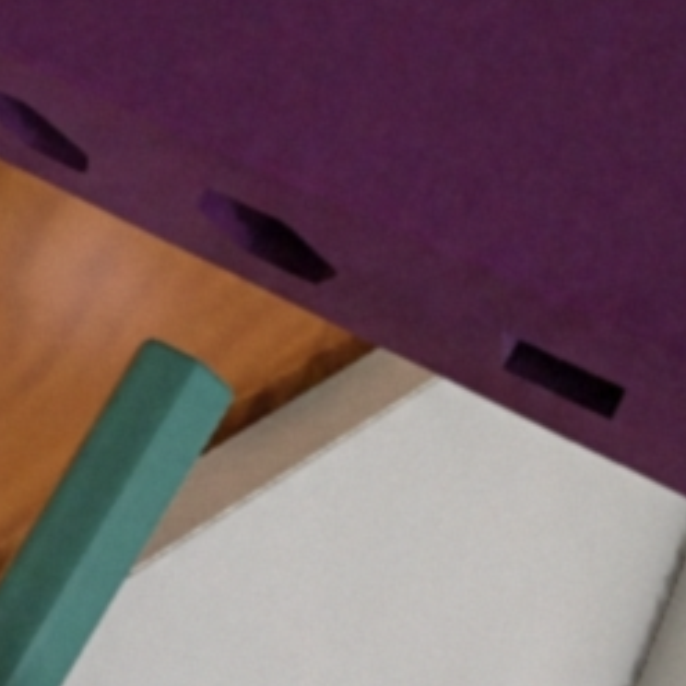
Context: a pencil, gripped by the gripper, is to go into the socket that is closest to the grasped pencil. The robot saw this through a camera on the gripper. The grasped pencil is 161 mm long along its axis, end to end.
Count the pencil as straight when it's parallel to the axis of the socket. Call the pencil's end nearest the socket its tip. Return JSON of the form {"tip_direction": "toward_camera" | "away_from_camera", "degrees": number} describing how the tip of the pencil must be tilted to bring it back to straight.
{"tip_direction": "toward_camera", "degrees": 8}
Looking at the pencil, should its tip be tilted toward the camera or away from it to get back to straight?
toward
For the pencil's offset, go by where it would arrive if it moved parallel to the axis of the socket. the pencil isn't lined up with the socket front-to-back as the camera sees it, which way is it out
forward, toward the camera
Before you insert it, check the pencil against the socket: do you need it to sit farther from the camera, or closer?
Farther
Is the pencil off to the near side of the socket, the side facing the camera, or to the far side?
near
